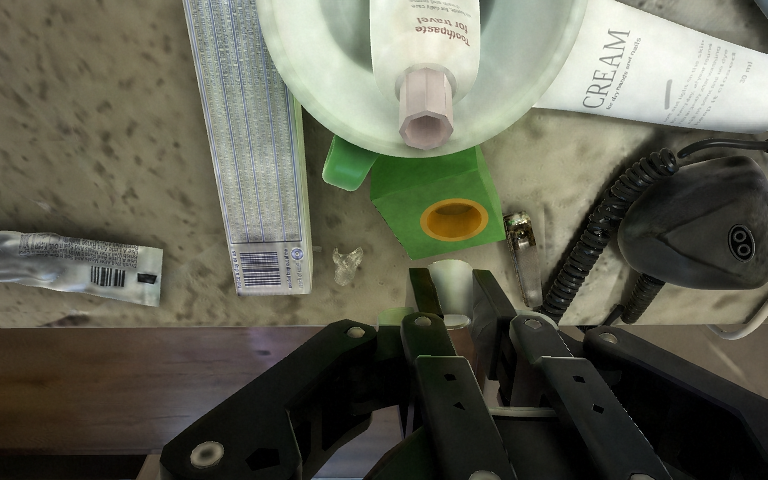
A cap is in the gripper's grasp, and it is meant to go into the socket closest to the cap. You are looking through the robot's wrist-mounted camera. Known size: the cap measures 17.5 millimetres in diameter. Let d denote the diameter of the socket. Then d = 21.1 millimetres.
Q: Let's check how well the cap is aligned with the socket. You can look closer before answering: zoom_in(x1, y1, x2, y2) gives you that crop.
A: zoom_in(340, 140, 550, 350)
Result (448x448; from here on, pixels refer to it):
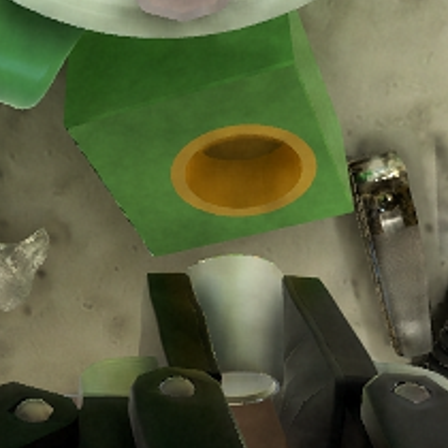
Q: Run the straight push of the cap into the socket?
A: No. Tilt the cap's back end 4.4° to the near side, pivoting on its leading end. Shift the cap 3 mm right. Then push it straight in.
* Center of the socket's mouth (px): (243, 172)
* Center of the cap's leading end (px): (230, 279)
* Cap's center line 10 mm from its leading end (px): (234, 332)
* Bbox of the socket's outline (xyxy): [184, 134, 302, 208]
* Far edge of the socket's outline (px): (245, 208)
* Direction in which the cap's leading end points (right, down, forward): [0.01, -0.84, 0.55]
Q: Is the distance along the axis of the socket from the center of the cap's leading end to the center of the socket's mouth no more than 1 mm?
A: No
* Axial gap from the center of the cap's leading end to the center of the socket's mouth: 23 mm
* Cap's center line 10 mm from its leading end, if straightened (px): (233, 330)
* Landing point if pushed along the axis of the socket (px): (224, 176)
